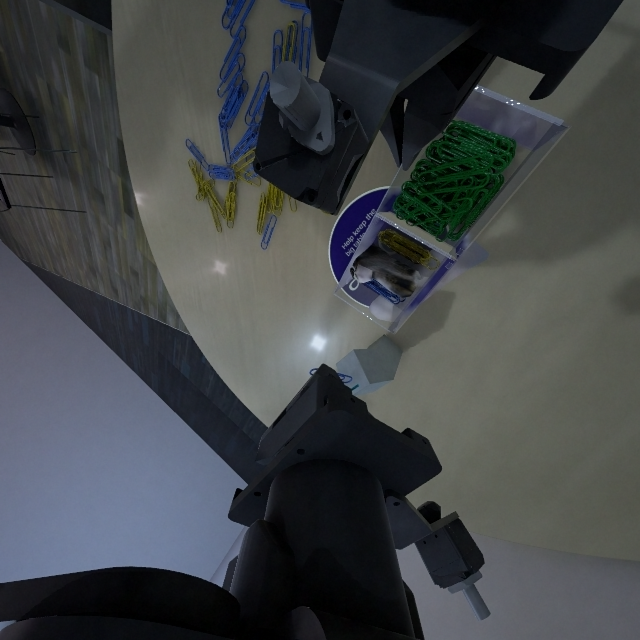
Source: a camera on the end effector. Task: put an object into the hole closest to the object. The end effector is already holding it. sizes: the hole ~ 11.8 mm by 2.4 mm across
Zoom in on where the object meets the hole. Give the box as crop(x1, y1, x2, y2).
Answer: crop(300, 340, 400, 440)
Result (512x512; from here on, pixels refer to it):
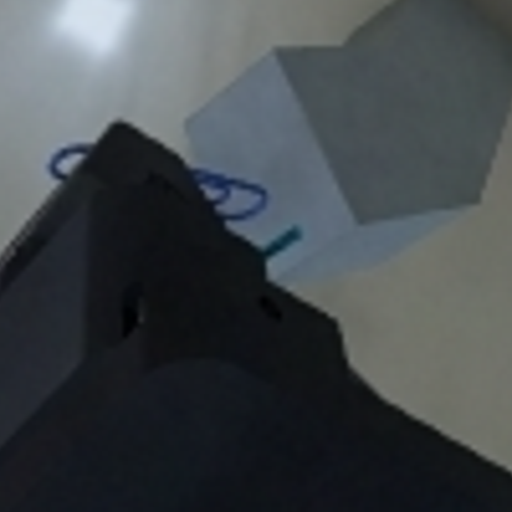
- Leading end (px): [261, 208]

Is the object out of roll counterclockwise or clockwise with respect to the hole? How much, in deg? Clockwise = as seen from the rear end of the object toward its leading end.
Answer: Can't tell exactly from this view: probably between 3° counterclockwise and 32° counterclockwise. A closer look or another angle would help.
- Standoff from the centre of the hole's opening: 3.1 mm

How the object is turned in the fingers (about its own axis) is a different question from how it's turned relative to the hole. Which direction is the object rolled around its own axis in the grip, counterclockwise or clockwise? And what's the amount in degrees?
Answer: Hard to tell from this view: probably between 14° clockwise and 15° counterclockwise. A closer look or another angle would help.
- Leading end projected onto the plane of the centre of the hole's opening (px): [271, 207]
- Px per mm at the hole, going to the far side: 3.8
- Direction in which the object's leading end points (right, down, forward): [0.77, 0.33, 0.55]
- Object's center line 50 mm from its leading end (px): [57, 155]
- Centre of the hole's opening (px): [280, 243]

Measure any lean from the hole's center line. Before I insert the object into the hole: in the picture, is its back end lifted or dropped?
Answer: Lifted
